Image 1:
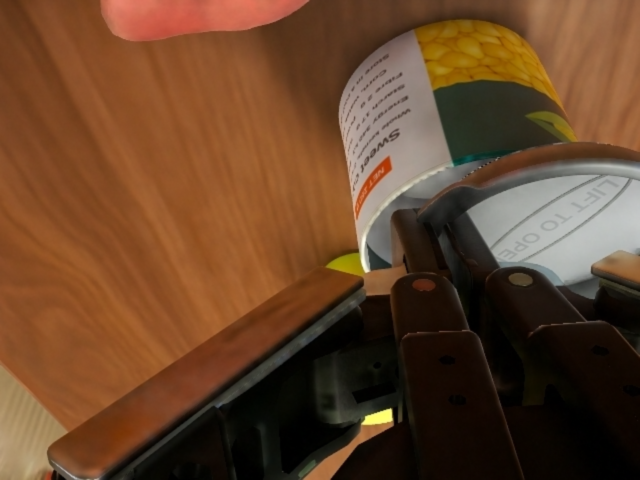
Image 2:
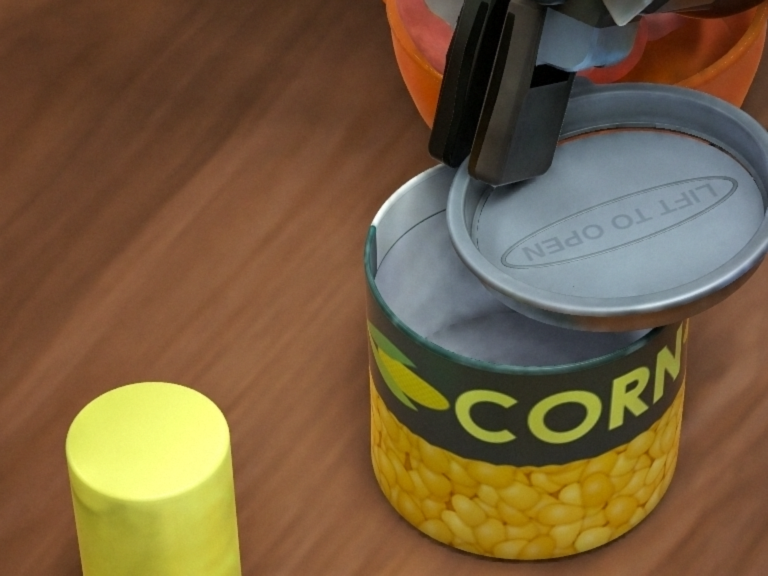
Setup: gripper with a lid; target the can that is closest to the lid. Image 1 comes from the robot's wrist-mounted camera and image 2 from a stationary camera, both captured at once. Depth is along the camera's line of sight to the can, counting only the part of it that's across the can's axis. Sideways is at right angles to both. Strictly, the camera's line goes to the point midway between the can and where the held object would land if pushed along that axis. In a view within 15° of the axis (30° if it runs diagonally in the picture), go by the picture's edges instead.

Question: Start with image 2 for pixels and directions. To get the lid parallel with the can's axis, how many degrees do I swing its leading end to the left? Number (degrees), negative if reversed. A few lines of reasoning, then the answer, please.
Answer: Leading end at x=620, y=228
10 mm back along its center line: x=615, y=189
If it were straight, that would be at x=621, y=190
The difference has a component of 6.1 px to the left
At about 5.2 px/mm, that's 6.1 / 5.2 = 1.2 mm
Its tail end leans asin(1.2 / 10) = 7° that way, so its leading end points to the right
Final answer: 7
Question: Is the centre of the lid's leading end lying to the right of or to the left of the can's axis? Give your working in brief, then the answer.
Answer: Leading end at x=620, y=228, can at x=528, y=254
Gap along the axis ≈ 5.3 mm
Pushed straight in, it lands at x=619, y=248
Its miss has a component of 90.2 px to the right
Scale that way ≈ 5.1 px/mm
Offset = 90.2 / 5.1 = 17.7 mm
Final answer: Right
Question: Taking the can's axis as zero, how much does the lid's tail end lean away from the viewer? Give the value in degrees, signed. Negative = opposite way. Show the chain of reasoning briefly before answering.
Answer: Leading end at x=620, y=228
10 mm back along its center line: x=615, y=189
If it were straight, that would be at x=621, y=190
The difference has a component of 0.5 px away from the viewer
At about 3.42 px/mm, that's 0.5 / 3.42 = 0.1 mm
Its tail end leans asin(0.1 / 10) = 1° that way, so its leading end points toward the viewer
Final answer: 1
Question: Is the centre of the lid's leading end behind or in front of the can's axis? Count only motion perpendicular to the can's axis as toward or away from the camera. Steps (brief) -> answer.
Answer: Image 2: leading end at x=620, y=228, can at x=528, y=254
Image 1: leading end at x=547, y=223, can at x=481, y=241
Let g be the gap along the axis, d the offset away from image 2's camera, and s the offset to the right in image 2
s ≈ 17.7 mm
In image 2 it looks 5.4 mm out along the axis: 0.74 g + 0.68 d - 0.01 s = 5.4
In image 1 it looks 0.2 mm out along the axis: 0.8 g - 0.58 d - 0.15 s = 0.2
Solving: g = 5.3 mm, d = 2.4 mm
Final answer: Behind
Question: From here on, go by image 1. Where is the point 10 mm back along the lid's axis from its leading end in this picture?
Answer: x=554, y=256
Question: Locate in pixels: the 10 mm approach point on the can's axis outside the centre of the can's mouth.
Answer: x=490, y=271
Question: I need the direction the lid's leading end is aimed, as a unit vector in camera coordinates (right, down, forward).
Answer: [0.02, -0.81, 0.59]
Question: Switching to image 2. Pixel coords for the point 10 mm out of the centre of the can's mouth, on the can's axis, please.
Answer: x=529, y=216
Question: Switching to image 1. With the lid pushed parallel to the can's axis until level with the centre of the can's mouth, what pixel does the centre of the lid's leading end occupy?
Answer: x=541, y=207
